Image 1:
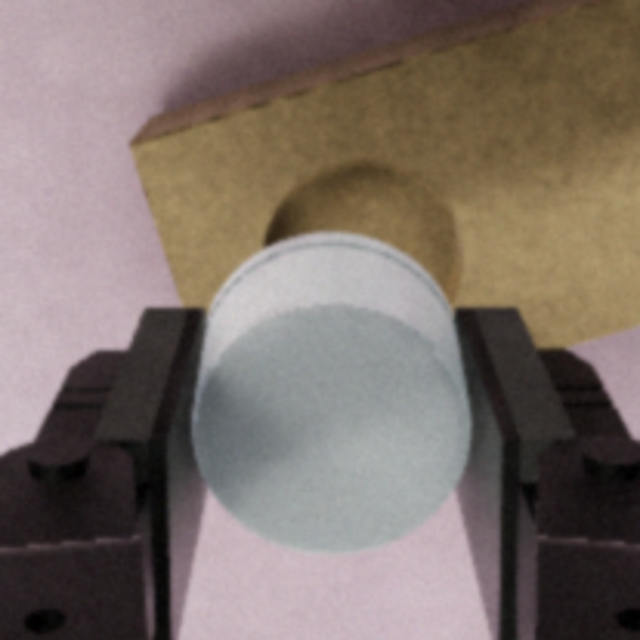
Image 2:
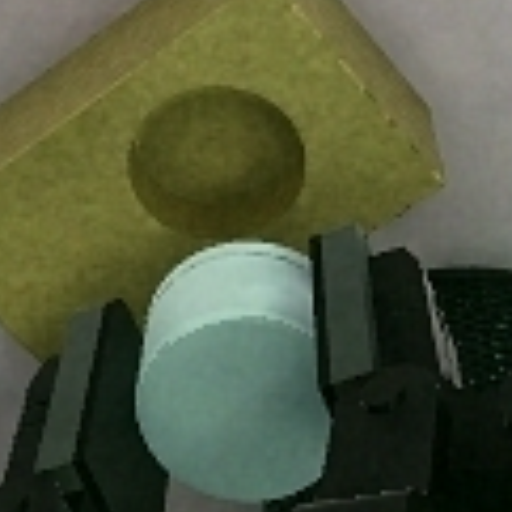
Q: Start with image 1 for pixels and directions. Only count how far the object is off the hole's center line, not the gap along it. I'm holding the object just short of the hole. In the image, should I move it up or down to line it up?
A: down
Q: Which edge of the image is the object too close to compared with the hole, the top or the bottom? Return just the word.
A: top
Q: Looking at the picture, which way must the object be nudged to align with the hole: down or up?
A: Down
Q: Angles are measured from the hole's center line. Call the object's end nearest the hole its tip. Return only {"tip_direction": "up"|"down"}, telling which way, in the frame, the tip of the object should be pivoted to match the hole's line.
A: {"tip_direction": "down"}
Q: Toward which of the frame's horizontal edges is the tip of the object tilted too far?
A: Toward the top edge
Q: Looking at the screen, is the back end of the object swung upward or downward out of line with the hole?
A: downward
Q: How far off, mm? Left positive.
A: 5.2 mm
